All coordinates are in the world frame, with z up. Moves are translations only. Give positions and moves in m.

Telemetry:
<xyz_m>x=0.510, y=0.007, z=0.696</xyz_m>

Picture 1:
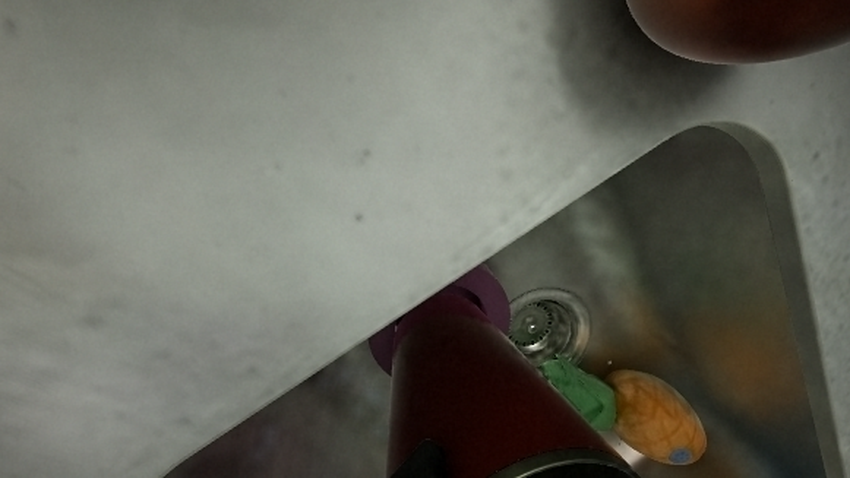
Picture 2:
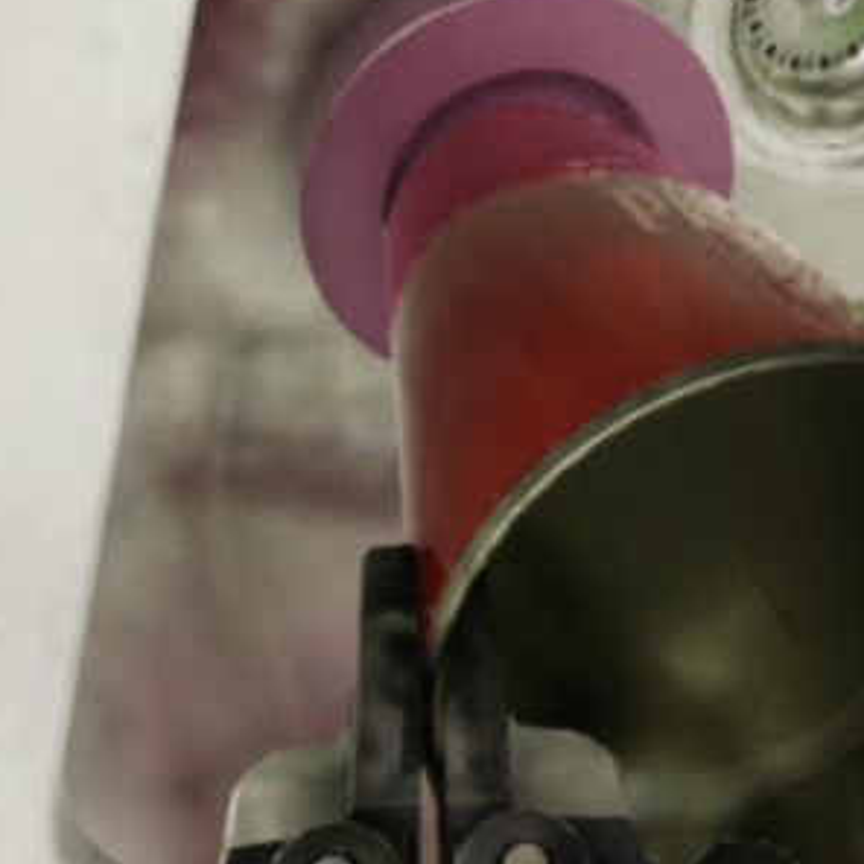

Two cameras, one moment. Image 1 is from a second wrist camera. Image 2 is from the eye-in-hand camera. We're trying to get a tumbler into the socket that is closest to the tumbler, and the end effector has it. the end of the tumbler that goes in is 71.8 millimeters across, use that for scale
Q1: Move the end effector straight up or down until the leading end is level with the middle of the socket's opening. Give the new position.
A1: x=0.510, y=0.007, z=0.679
